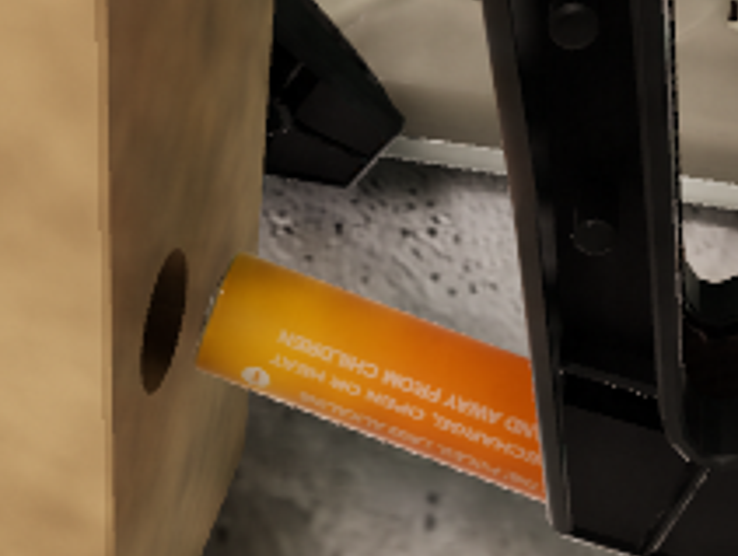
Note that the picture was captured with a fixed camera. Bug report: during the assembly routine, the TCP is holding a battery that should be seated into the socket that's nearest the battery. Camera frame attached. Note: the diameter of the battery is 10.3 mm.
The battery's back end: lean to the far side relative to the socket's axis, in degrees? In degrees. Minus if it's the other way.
9
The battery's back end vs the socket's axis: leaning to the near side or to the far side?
far side
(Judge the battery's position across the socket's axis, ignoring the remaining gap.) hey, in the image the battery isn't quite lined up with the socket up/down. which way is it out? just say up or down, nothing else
up
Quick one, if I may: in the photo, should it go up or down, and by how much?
Down, 2 mm
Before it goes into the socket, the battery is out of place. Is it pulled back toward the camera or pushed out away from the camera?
Pushed out
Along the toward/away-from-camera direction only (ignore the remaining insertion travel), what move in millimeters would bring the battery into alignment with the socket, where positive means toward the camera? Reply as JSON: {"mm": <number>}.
{"mm": 2}
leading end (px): (210, 306)
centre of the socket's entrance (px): (165, 321)
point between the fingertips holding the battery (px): (638, 470)
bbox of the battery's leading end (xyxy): [187, 247, 232, 365]
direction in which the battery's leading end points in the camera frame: [-0.93, -0.35, 0.07]
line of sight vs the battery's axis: 87 degrees
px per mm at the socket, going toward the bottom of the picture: 12.5
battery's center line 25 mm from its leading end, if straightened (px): (522, 369)
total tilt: 13 degrees
